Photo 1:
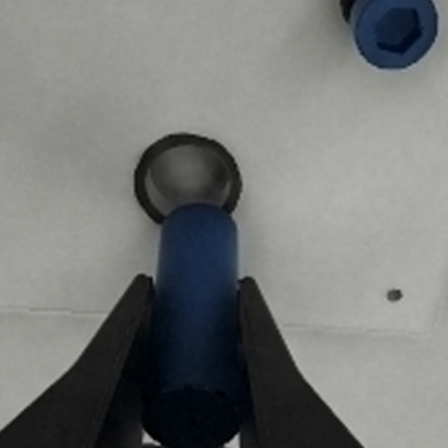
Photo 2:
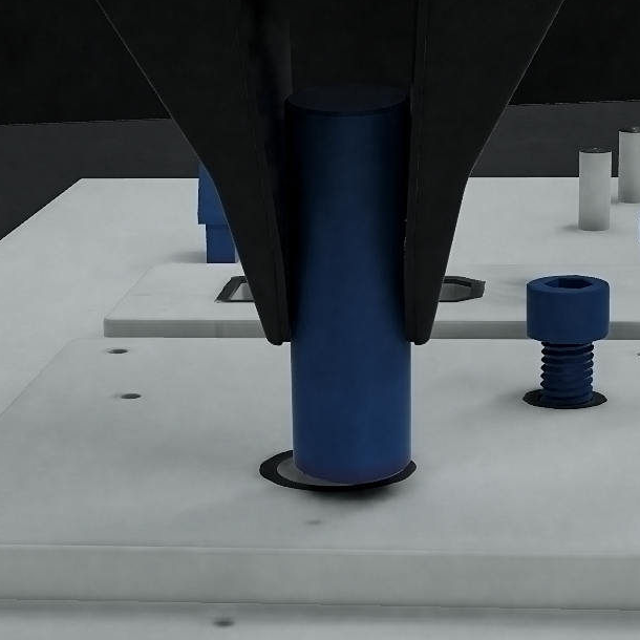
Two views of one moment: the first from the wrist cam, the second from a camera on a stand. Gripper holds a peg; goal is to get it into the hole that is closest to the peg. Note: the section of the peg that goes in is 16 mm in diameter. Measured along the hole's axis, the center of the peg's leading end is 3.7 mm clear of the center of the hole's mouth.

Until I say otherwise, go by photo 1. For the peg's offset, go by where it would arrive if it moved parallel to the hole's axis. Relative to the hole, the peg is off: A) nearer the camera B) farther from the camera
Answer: B

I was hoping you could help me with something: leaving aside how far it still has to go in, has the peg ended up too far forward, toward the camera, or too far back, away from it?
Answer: back

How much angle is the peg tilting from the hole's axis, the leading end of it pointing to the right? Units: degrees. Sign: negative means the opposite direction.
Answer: -1

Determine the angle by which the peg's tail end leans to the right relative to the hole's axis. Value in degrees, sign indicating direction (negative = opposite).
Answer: 1

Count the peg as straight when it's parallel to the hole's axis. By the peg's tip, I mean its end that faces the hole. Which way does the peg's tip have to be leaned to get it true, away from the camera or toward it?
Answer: Away
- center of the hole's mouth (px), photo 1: (187, 185)
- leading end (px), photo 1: (199, 234)
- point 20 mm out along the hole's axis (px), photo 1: (182, 232)
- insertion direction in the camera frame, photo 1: [0.07, -0.54, 0.84]
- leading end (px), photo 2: (352, 461)
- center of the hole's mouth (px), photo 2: (337, 467)
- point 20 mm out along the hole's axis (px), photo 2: (334, 328)
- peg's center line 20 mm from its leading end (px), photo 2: (349, 322)
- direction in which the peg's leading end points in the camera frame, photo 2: [0.02, 0.91, 0.42]
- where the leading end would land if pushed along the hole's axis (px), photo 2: (352, 487)
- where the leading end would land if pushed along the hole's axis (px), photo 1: (200, 225)
